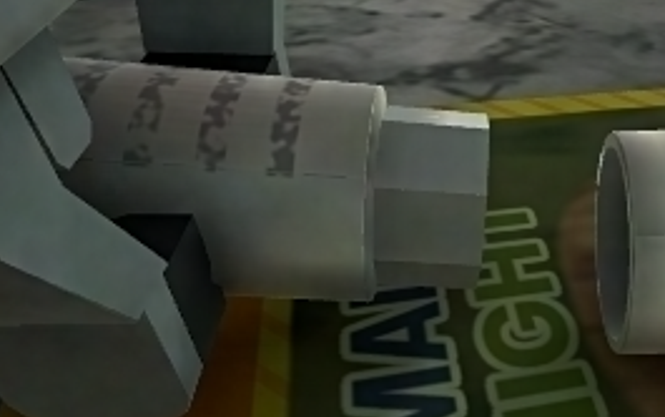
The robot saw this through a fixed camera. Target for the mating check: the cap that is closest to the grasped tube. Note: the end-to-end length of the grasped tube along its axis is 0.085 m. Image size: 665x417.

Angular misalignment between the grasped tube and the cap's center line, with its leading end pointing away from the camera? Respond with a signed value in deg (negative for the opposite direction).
5
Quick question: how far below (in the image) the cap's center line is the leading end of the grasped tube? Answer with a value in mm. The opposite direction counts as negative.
-5.9
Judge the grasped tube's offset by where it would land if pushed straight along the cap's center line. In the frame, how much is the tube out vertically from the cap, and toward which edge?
5.9 mm, toward the top edge
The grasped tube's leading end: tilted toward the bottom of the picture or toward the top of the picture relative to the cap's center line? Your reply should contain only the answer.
down
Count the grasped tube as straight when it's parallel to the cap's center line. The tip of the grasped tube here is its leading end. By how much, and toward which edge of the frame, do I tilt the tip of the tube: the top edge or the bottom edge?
5° toward the top edge
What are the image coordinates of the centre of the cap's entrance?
(610, 242)
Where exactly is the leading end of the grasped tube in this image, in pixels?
(482, 201)
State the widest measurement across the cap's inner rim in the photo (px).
193 px
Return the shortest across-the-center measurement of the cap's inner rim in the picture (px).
33 px
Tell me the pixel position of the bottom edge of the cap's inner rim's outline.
(612, 339)
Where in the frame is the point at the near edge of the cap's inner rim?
(629, 246)
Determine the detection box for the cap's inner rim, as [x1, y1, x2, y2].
[596, 146, 629, 339]
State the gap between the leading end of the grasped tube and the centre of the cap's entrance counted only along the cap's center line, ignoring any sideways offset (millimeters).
16.8 mm
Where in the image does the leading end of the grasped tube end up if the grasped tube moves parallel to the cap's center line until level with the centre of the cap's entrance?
(603, 199)
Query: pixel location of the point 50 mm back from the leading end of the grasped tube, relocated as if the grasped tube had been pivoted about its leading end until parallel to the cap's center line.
(104, 209)
